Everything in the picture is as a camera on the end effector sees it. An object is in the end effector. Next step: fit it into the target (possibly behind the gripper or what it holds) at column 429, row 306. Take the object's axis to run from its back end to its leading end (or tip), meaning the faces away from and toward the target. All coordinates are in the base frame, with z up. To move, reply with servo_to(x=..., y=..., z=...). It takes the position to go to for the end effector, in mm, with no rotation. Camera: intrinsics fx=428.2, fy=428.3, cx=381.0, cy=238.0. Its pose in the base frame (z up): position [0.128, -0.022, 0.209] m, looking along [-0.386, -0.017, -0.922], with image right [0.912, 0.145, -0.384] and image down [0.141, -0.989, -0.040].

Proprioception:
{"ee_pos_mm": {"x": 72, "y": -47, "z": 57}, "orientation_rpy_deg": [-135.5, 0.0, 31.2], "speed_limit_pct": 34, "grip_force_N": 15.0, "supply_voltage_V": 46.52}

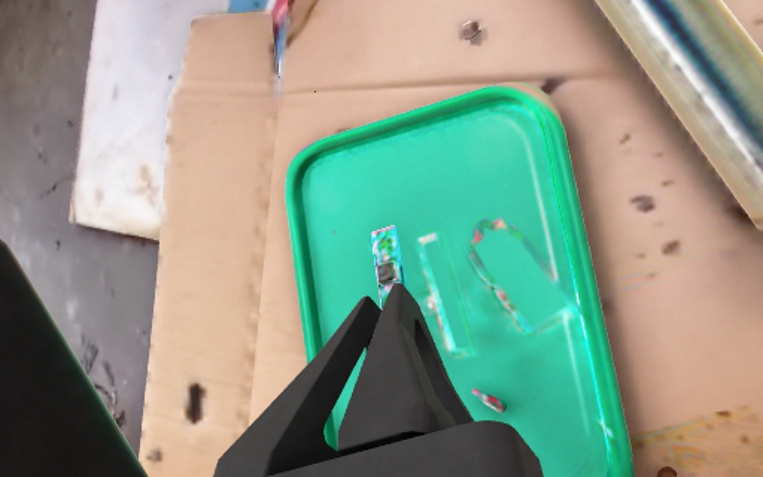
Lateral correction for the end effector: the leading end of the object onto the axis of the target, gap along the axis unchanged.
servo_to(x=75, y=-55, z=57)

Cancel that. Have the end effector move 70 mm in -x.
servo_to(x=2, y=-47, z=57)
